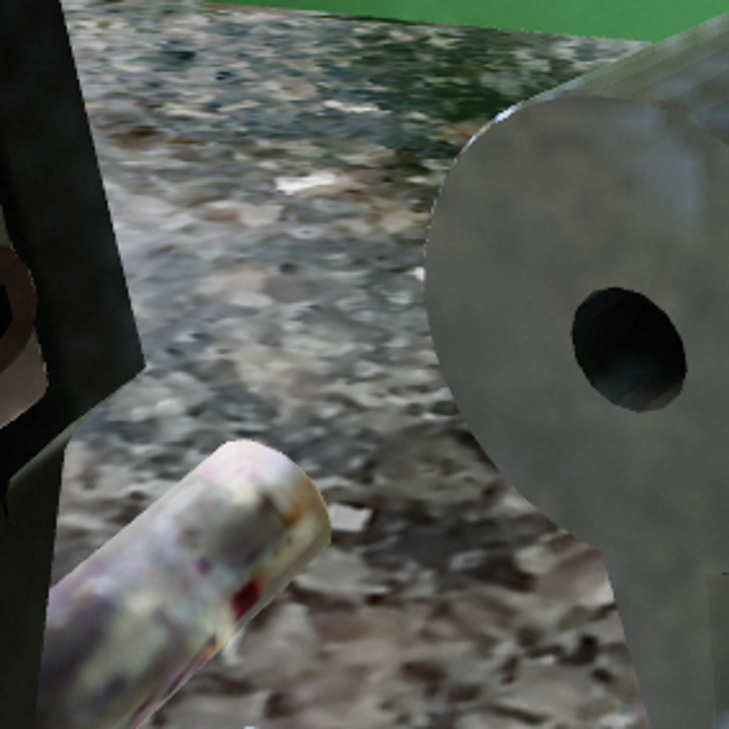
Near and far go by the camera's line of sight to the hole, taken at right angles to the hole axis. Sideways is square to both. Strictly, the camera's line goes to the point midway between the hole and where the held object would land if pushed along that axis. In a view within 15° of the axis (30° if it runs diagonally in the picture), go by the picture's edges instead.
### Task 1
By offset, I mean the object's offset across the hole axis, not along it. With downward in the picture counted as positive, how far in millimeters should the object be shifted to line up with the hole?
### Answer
+5.9 mm
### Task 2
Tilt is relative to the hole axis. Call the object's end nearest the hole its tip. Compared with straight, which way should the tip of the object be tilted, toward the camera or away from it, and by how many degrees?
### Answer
Away from the camera, 8°
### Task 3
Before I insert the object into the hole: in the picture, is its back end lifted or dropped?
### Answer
Dropped
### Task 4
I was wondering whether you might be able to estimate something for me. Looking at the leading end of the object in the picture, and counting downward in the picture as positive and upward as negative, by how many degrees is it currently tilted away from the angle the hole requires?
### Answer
-8°
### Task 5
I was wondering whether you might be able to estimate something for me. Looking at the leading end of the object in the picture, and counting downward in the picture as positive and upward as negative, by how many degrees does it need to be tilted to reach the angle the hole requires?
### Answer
+8°
